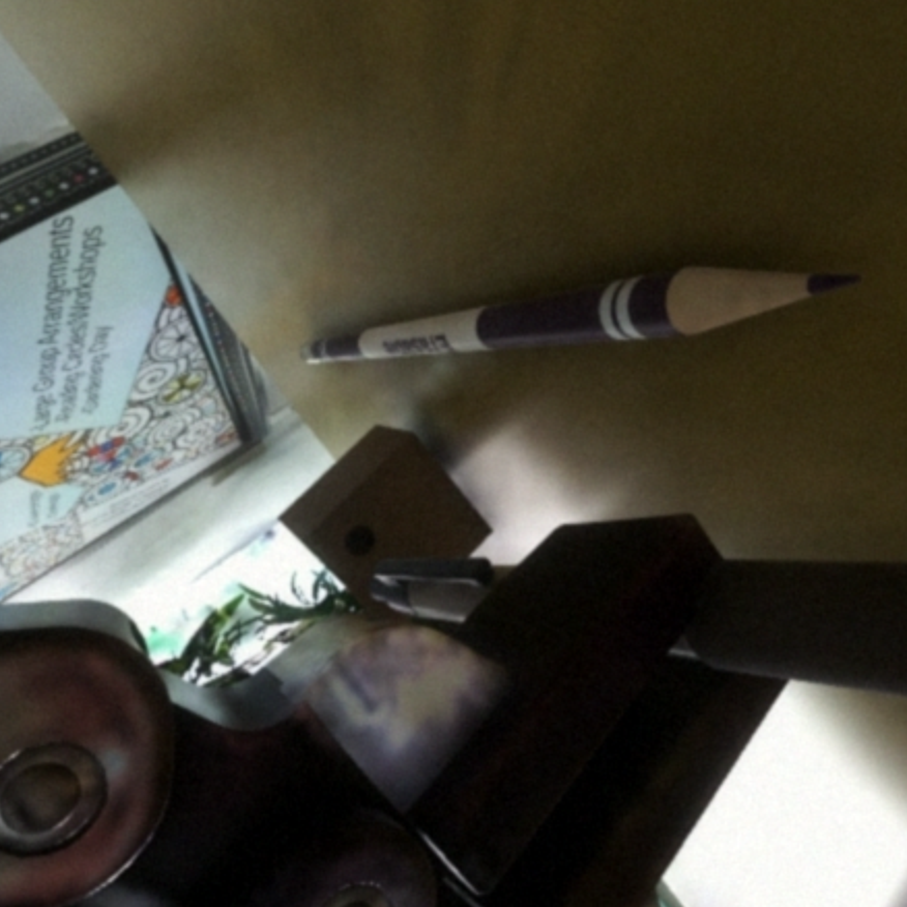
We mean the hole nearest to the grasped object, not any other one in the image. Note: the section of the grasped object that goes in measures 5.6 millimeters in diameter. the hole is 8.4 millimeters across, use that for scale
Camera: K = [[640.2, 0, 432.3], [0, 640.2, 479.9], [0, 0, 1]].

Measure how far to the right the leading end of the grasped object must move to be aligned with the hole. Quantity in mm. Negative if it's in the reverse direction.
6.7
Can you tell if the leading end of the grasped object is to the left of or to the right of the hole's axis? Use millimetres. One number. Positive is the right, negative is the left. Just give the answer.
-6.7
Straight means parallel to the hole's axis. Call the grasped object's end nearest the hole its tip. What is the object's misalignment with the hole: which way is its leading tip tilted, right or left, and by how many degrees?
Left, 4 degrees
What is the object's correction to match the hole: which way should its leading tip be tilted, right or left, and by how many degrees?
Right, 4 degrees
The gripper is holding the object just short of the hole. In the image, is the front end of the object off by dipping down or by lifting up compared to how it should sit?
down
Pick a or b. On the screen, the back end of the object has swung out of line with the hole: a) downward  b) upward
b
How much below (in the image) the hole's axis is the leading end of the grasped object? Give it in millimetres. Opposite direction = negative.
1.3
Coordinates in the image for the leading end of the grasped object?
(379, 586)
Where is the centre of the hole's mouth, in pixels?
(360, 540)
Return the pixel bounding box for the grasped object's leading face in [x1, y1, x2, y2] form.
[367, 573, 391, 600]
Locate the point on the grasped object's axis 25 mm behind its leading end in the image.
(433, 590)
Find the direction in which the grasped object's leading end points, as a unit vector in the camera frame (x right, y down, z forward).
[-0.46, 0.12, 0.88]
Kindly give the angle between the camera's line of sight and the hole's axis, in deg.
23°
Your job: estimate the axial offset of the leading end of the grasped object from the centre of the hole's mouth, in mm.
33.7 mm
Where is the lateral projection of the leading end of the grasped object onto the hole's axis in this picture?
(408, 576)
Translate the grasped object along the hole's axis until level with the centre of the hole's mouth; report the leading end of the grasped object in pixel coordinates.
(335, 548)
